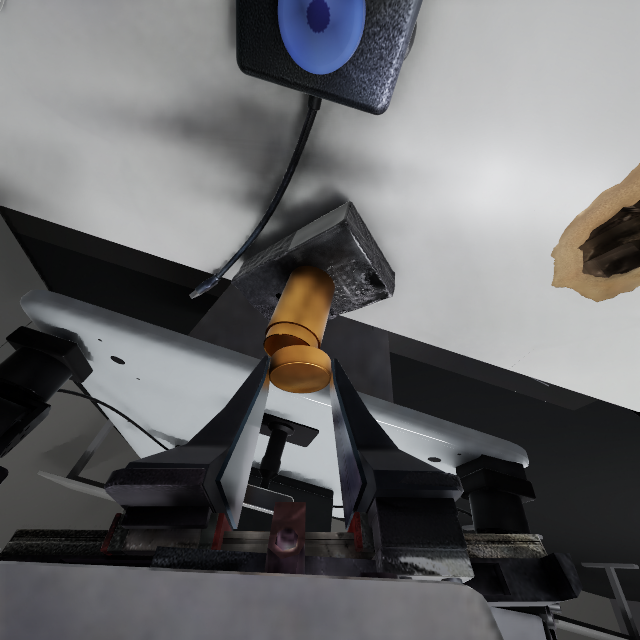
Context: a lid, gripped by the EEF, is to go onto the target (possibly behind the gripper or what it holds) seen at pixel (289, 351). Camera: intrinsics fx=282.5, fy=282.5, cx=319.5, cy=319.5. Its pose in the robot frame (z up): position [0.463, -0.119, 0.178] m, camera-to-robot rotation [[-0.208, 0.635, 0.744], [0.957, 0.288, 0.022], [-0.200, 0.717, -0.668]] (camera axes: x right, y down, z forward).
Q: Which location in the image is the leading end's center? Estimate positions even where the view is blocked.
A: (300, 363)
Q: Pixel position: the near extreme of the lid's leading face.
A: (307, 345)
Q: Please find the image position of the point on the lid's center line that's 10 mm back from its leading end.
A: (300, 378)
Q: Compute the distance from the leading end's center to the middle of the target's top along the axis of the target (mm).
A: 5.8
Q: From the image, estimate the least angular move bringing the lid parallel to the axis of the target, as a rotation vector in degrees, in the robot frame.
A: [11, 1, 0]
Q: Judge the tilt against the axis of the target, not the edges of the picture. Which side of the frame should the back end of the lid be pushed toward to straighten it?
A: Left
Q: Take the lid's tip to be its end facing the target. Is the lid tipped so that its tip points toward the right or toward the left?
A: Its tip points toward the left.
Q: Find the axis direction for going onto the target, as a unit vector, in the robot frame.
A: [0.00, 0.00, -1.00]
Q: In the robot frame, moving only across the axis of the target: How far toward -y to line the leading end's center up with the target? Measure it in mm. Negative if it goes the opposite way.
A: 8.4
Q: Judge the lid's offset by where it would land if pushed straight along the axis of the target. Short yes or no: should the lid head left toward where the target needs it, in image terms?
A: Yes
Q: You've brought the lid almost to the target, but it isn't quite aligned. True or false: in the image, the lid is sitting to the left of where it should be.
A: False
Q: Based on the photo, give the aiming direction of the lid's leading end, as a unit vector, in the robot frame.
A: [0.02, -0.20, -0.98]
